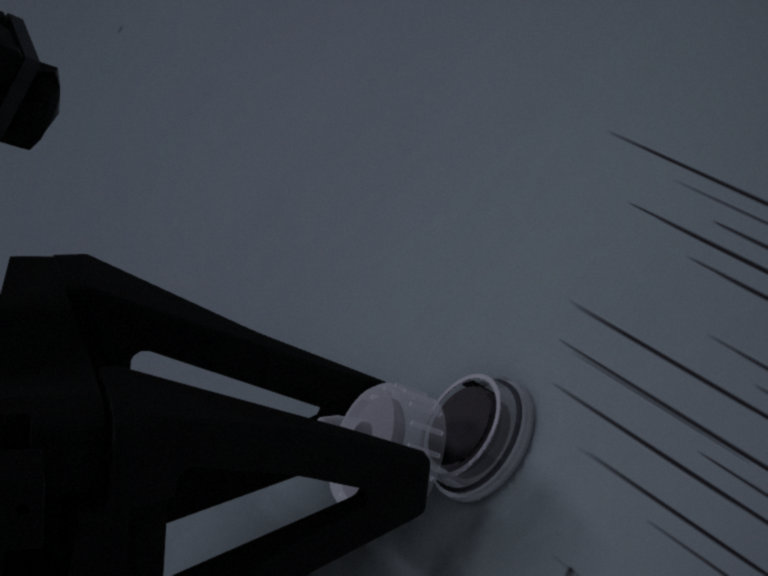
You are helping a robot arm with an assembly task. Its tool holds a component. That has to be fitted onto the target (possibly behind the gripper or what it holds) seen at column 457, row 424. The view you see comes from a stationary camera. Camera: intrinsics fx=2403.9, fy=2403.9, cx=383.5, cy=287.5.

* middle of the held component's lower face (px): (408, 461)
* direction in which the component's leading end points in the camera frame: [0.84, 0.32, 0.43]
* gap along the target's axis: 3.7 mm
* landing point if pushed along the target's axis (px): (420, 468)

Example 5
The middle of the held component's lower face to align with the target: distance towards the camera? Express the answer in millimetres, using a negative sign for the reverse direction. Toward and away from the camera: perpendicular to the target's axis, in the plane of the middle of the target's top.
3.9

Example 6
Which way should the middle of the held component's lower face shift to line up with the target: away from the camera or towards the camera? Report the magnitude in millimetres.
towards, 3.9 mm

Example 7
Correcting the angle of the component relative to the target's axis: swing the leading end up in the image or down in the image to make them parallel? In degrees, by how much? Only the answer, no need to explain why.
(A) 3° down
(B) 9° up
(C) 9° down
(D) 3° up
C

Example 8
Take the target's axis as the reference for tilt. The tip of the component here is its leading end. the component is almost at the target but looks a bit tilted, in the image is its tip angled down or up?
its tip is angled up.

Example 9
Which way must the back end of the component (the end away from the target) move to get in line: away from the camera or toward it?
Toward it
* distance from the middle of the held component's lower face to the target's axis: 13.0 mm
